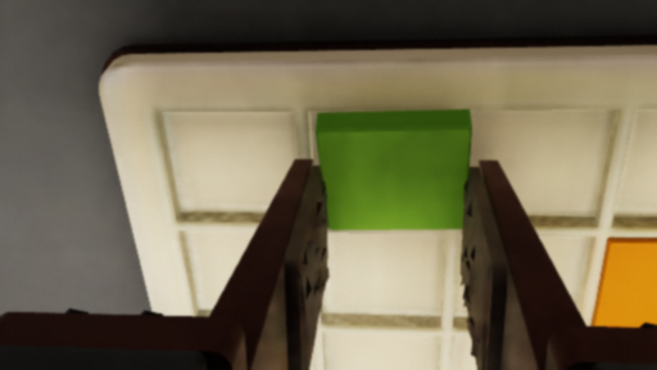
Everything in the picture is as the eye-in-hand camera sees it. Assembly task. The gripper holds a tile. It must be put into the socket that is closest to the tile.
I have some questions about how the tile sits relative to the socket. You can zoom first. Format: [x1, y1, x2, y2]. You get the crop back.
[240, 0, 560, 320]
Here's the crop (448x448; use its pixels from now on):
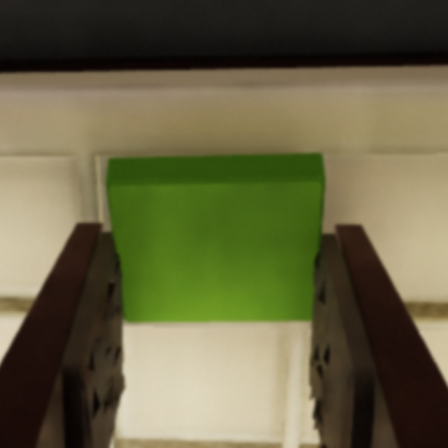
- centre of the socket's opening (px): (196, 238)
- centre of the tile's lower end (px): (216, 231)
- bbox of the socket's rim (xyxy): [93, 151, 301, 318]
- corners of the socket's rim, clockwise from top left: (93, 151), (301, 153), (291, 318), (104, 313)
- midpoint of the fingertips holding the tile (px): (217, 308)
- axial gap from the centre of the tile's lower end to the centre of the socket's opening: 5.1 mm
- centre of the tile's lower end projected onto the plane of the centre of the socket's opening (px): (218, 210)

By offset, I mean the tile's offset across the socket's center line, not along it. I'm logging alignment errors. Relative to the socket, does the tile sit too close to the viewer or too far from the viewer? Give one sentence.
It sits too close to the viewer.

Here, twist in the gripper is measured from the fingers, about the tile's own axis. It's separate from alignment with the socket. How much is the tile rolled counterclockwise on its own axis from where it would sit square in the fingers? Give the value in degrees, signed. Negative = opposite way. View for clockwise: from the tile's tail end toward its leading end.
2

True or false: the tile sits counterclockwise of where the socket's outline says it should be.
True.

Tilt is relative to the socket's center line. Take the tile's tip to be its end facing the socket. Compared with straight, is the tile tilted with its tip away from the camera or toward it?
It's tilted with its tip toward the camera.

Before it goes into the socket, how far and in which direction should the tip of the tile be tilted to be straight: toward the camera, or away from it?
12° away from the camera

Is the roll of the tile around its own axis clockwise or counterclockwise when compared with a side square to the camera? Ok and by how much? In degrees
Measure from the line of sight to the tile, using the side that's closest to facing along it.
counterclockwise, 2°
